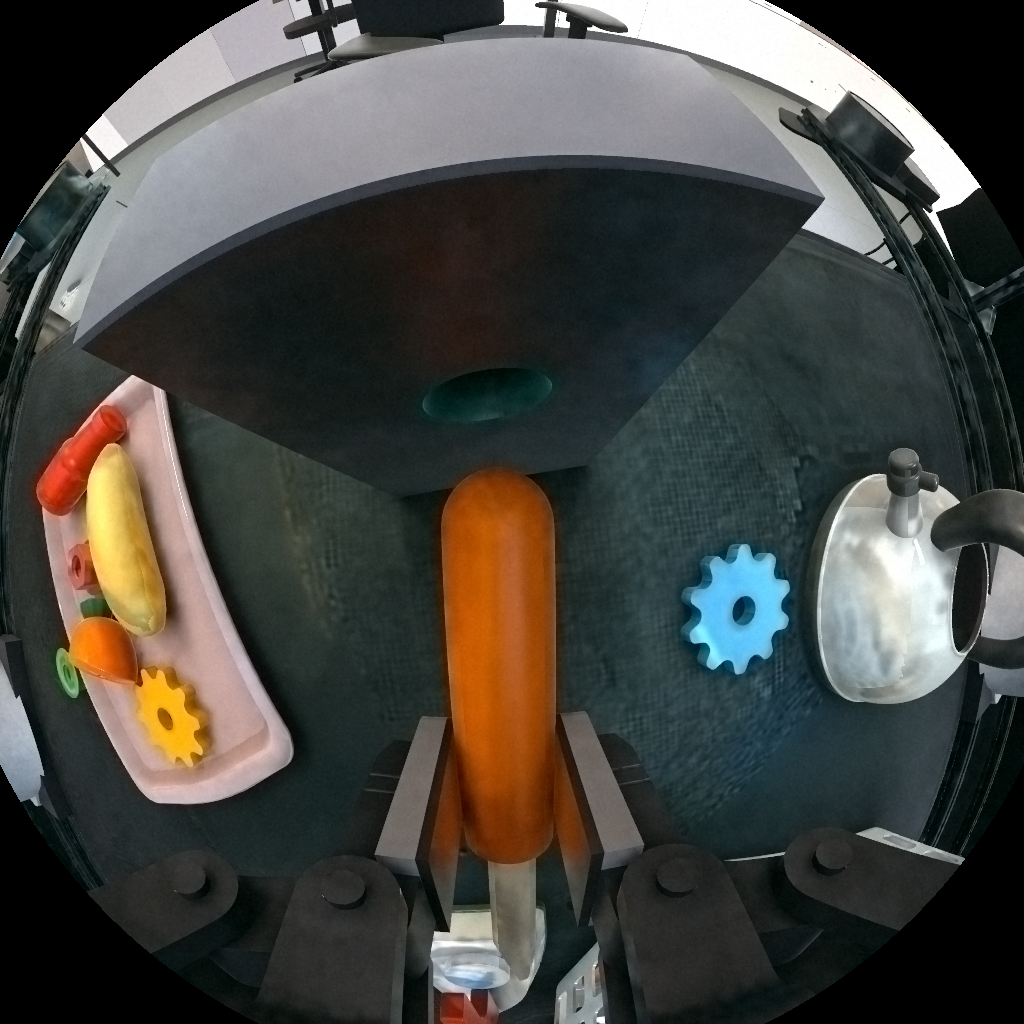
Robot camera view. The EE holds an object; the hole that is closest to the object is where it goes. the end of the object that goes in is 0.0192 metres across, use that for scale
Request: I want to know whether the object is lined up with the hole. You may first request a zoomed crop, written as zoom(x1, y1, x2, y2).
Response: zoom(350, 310, 960, 920)
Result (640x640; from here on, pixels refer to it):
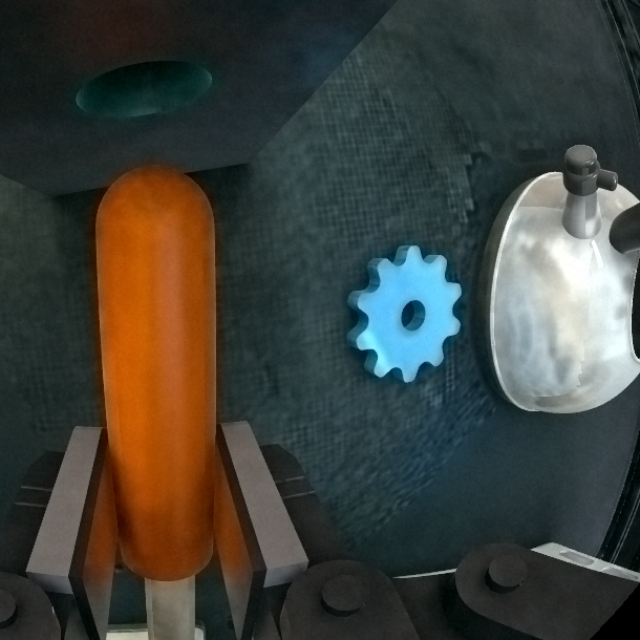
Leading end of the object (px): (153, 165)
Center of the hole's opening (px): (144, 92)
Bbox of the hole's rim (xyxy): [76, 60, 211, 116]
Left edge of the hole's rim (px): (76, 105)
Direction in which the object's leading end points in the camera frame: [-0.02, -1.00, 0.01]
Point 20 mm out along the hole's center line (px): (165, 213)
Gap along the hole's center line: 11.9 mm
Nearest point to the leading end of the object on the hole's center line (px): (156, 162)
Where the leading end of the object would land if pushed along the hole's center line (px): (142, 96)
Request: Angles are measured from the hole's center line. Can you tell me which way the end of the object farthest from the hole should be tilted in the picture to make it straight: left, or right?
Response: Right
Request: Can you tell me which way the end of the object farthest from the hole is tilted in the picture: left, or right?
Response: Left
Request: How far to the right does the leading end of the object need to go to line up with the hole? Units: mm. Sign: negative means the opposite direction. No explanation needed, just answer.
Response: 0.5
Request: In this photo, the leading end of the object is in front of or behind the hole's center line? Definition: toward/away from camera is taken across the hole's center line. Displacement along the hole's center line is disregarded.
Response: Behind
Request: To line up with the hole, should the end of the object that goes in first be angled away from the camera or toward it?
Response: away
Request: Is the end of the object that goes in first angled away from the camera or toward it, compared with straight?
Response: toward
